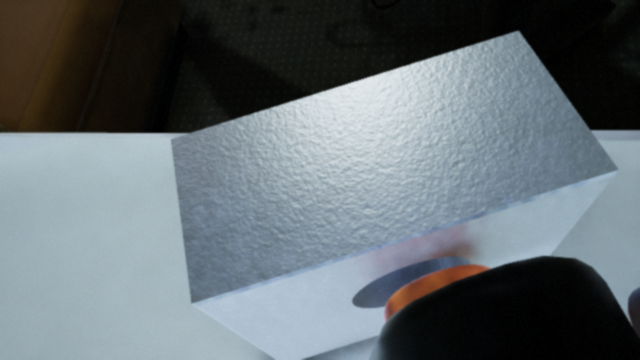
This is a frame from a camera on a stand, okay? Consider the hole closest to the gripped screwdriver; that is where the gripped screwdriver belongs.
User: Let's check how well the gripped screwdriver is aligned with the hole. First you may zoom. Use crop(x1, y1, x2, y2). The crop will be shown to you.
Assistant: crop(250, 40, 570, 360)
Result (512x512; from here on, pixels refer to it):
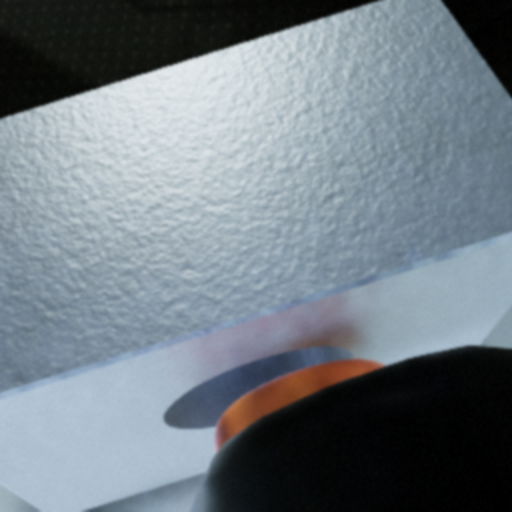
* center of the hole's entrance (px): [258, 391]
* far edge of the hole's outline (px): [268, 412]
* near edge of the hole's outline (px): [244, 364]
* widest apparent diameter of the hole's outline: 200 px
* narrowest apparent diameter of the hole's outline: 53 px
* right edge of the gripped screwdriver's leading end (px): [383, 361]
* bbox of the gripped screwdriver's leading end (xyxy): [213, 351, 382, 426]
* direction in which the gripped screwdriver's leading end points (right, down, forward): [-0.26, -0.82, 0.52]
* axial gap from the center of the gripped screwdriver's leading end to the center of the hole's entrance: 3.0 mm
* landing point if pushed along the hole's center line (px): [290, 374]
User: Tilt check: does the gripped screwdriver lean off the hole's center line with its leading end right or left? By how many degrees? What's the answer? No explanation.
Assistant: 0°
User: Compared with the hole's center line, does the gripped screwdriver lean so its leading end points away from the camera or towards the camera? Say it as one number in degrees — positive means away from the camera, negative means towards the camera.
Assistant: +1
